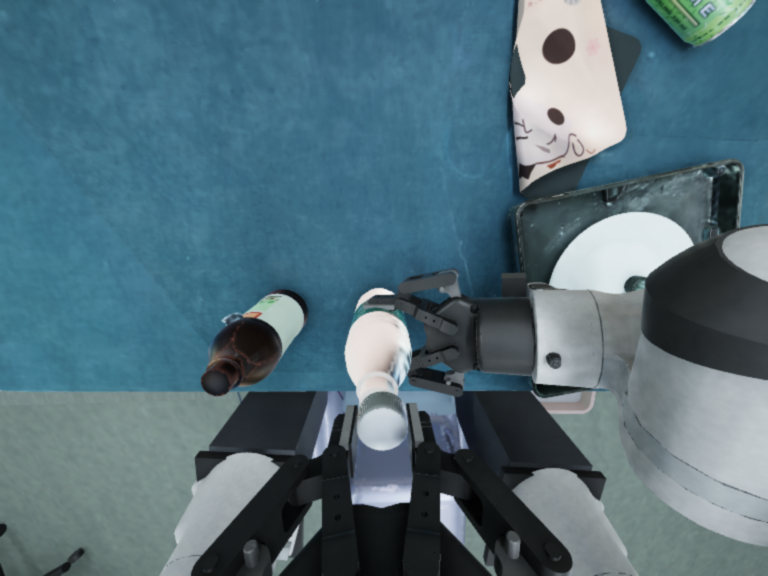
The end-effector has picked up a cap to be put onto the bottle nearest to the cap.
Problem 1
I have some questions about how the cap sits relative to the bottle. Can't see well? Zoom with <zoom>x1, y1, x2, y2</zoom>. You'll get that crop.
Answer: <zoom>320, 370, 420, 470</zoom>
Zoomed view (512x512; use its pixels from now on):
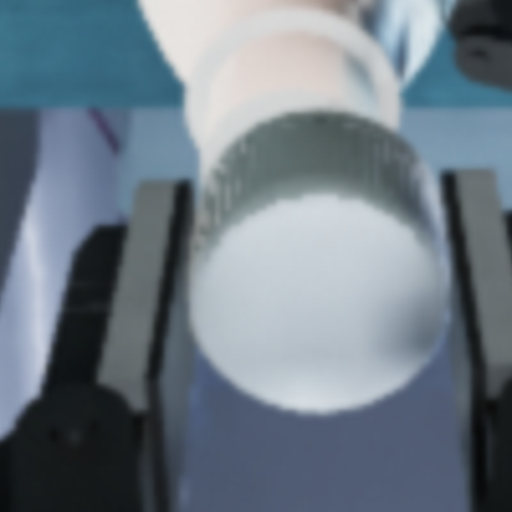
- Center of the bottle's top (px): (291, 170)
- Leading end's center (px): (319, 216)
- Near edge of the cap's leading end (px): (320, 107)
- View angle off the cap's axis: 35.3°
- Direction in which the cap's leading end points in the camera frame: [-0.01, -0.23, 0.97]
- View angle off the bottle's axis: 34.9°
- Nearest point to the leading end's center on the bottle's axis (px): (290, 219)
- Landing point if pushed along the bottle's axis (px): (319, 167)
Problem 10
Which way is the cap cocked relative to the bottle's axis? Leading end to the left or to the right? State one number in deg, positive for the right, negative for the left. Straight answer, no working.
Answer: +0.1
